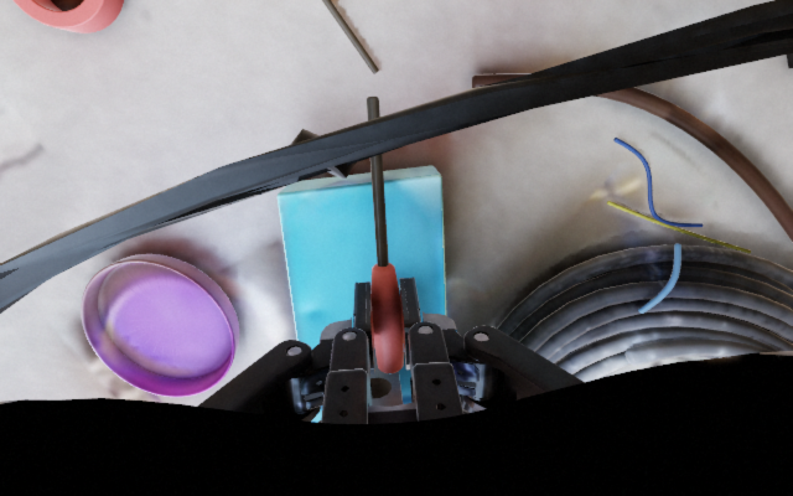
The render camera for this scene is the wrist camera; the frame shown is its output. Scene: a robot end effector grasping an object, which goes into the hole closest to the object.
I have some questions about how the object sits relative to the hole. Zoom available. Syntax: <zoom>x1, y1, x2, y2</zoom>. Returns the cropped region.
<zoom>350, 240, 520, 410</zoom>
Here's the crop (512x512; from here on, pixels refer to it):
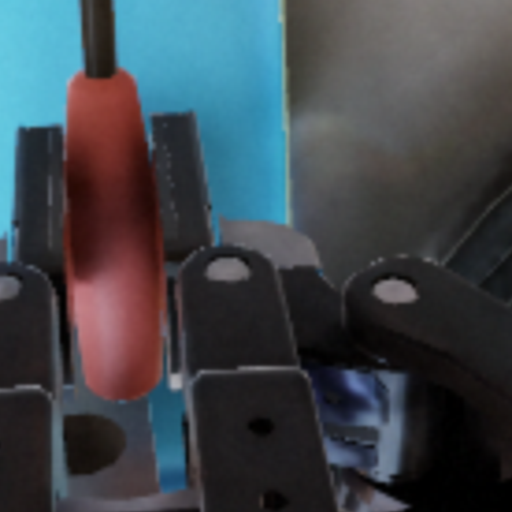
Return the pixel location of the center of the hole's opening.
x=77, y=444
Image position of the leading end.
x=123, y=386
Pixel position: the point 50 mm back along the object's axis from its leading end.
x=103, y=80
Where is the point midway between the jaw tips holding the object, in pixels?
x=110, y=177
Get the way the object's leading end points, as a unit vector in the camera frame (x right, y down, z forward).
[0.06, 0.95, 0.31]
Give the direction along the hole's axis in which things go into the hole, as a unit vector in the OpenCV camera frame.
[0.06, 0.94, 0.32]
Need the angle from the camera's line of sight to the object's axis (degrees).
56°
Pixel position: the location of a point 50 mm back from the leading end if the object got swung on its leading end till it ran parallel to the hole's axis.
x=101, y=82
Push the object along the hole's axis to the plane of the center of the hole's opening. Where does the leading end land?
x=127, y=427
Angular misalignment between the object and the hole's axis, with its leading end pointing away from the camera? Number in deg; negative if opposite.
-1
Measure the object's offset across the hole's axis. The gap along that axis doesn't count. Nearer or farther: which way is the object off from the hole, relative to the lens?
Farther
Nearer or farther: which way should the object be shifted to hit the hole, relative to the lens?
Nearer
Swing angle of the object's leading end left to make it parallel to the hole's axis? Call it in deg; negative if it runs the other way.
0
